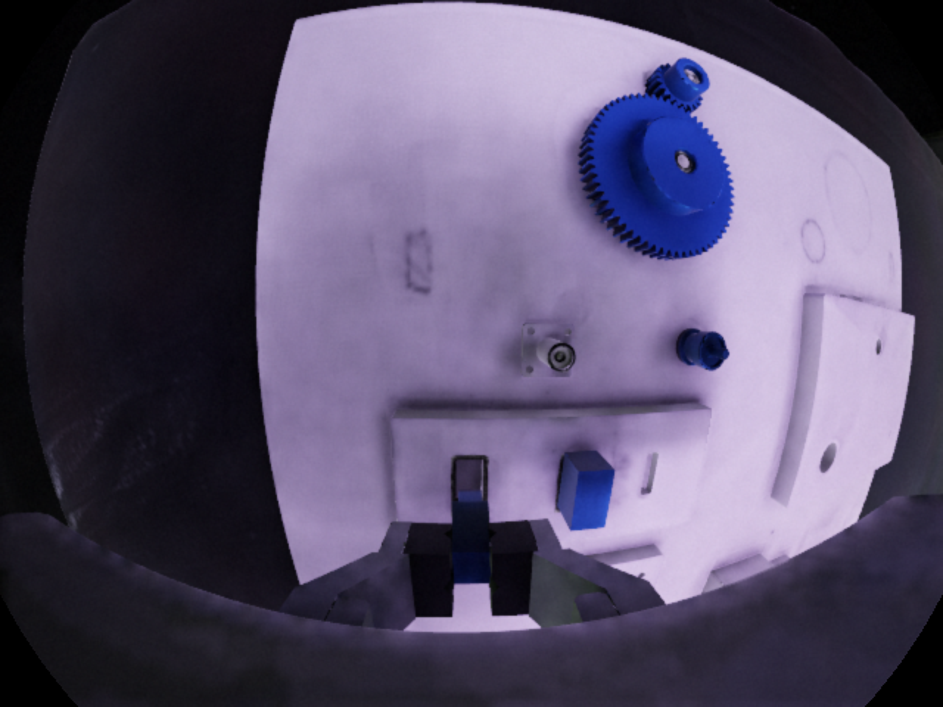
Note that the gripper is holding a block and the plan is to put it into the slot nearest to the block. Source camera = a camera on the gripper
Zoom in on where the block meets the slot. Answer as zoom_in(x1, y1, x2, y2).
zoom_in(370, 410, 560, 600)
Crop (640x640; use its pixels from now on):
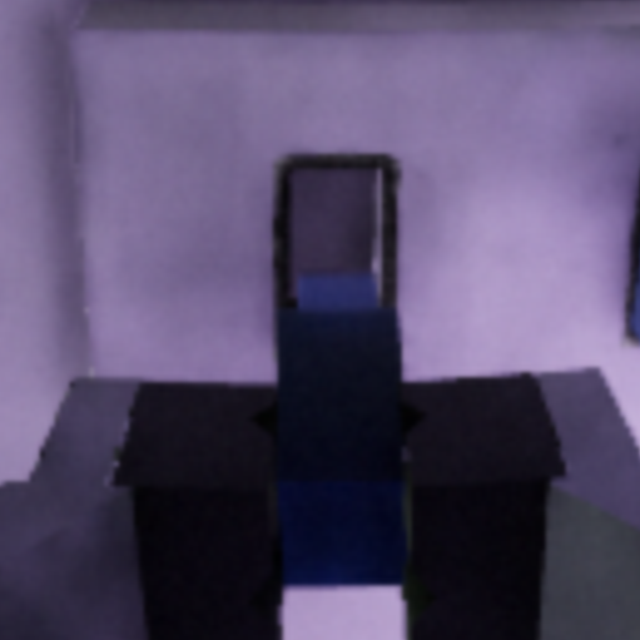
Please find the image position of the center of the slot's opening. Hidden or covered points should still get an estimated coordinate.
x=335, y=264
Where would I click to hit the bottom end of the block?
x=340, y=358
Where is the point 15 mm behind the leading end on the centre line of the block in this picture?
x=343, y=453
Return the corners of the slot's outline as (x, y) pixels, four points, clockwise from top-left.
x=289, y=169, x=384, y=169, x=379, y=350, x=290, y=351
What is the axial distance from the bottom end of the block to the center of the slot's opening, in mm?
16.5
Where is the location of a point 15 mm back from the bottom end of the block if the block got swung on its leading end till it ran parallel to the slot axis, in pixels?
x=348, y=463
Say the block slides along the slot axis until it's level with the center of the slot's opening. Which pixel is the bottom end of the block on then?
x=333, y=268
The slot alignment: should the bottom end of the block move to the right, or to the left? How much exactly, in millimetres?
0.2 mm right
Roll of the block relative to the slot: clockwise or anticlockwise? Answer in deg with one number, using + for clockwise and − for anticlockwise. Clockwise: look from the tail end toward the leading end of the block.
-3
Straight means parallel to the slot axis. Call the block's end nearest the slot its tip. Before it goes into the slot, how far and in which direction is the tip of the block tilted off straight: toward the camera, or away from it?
4° away from the camera
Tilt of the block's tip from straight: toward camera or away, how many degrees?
Away, 4°
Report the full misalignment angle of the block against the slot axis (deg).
4
